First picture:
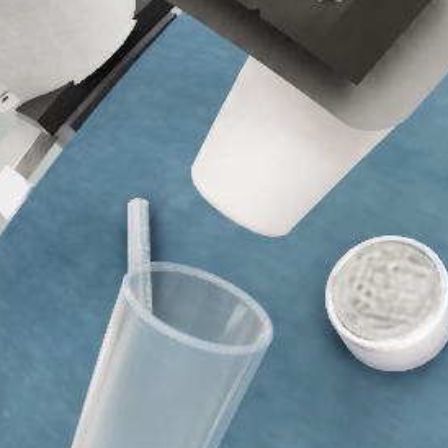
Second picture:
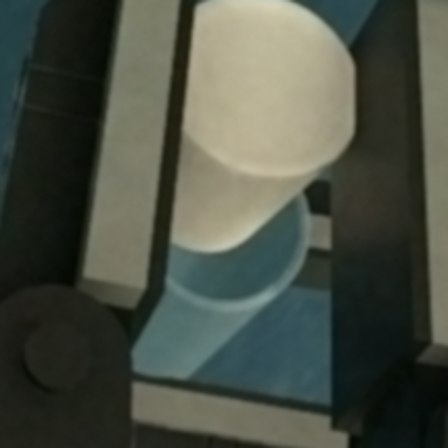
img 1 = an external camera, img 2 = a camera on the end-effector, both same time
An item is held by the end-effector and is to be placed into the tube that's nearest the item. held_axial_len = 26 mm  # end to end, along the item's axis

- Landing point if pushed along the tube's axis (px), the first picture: [202, 284]
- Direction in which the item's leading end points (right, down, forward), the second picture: [-0.23, 0.60, 0.77]
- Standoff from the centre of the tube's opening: 12.9 mm

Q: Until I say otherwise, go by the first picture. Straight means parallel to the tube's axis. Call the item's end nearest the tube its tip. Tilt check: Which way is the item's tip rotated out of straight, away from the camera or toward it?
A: The tip is rotated 4° away from the camera.
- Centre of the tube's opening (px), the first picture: [201, 301]

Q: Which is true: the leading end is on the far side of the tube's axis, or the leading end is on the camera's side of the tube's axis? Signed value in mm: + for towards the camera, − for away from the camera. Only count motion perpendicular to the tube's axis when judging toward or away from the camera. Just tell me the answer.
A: -5.2

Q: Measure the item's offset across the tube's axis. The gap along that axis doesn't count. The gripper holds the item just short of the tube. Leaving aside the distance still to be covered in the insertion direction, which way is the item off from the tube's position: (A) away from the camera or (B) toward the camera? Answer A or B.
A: A
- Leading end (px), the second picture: [199, 189]
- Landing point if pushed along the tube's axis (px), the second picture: [182, 216]
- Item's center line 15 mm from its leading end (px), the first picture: [305, 109]
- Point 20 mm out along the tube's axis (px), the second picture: [257, 176]
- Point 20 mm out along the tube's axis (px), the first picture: [261, 162]
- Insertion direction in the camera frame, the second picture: [-0.15, 0.46, 0.88]
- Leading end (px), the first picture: [238, 202]
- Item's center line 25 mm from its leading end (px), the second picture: [260, 84]
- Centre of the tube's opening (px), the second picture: [225, 219]

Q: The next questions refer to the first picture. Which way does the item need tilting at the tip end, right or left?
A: Right
